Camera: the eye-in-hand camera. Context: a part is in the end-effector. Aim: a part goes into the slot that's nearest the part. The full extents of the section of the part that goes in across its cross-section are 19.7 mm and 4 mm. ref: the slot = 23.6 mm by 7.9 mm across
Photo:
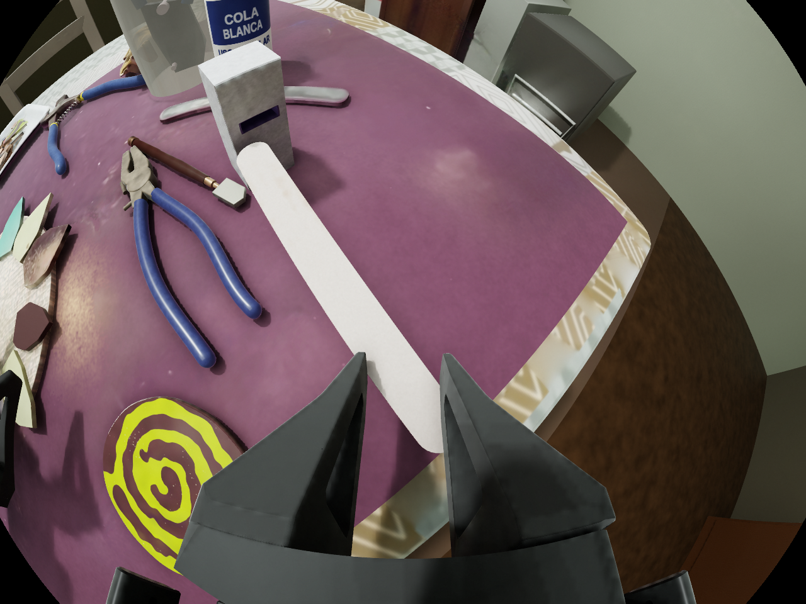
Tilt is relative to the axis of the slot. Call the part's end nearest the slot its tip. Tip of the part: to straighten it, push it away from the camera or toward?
Toward

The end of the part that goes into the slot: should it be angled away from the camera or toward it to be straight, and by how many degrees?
Toward the camera, 3°

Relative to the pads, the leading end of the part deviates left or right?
left

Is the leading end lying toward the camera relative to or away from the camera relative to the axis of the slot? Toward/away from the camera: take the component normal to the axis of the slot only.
away

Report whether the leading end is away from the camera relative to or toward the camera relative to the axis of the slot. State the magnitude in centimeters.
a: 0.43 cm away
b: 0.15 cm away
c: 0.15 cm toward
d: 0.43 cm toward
b

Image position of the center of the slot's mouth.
[259, 119]

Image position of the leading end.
[248, 147]

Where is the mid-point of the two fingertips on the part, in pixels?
[403, 365]

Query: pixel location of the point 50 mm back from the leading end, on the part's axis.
[283, 205]

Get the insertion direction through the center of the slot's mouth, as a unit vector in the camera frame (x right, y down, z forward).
[-0.64, -0.76, 0.13]

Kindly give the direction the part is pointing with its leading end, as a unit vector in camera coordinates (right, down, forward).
[-0.58, -0.79, 0.19]

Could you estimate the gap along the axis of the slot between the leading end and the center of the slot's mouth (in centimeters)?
1.16 cm

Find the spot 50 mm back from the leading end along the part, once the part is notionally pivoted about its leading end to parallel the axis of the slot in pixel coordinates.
[291, 203]

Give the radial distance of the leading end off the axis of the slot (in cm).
1.51 cm
